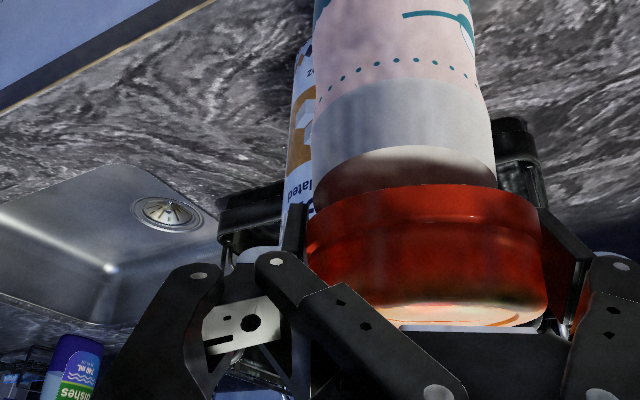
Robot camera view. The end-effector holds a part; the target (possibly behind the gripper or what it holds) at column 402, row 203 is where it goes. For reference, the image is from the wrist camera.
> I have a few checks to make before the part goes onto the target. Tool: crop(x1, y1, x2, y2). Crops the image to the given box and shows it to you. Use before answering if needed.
crop(240, 50, 590, 400)
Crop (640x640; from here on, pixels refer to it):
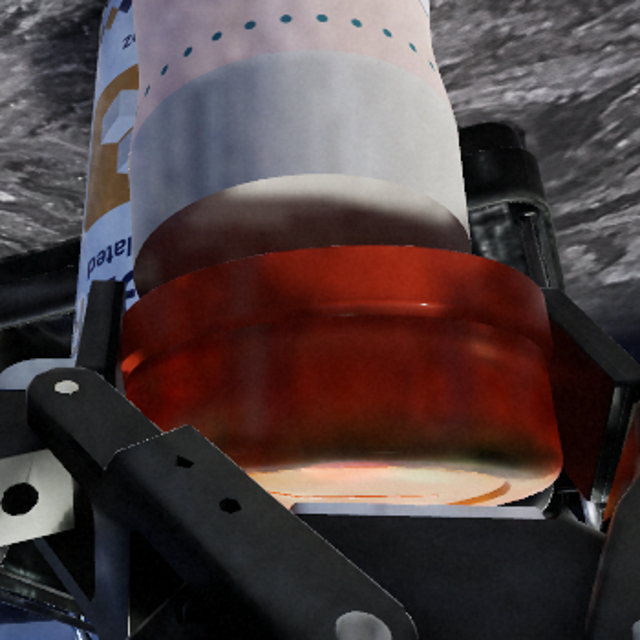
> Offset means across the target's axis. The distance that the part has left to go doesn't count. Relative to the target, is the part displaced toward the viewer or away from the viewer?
Away from the viewer
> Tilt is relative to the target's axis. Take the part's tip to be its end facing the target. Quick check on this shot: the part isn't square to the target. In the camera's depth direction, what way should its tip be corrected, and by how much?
Away from the camera, 8.9°
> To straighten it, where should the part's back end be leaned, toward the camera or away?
It should be leaned toward the camera.
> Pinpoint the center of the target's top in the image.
(297, 280)
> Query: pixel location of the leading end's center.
(322, 329)
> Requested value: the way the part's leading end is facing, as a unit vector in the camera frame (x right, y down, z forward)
[0.00, -0.91, 0.41]
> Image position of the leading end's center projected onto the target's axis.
(300, 319)
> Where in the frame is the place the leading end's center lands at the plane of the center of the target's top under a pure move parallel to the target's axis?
(318, 291)
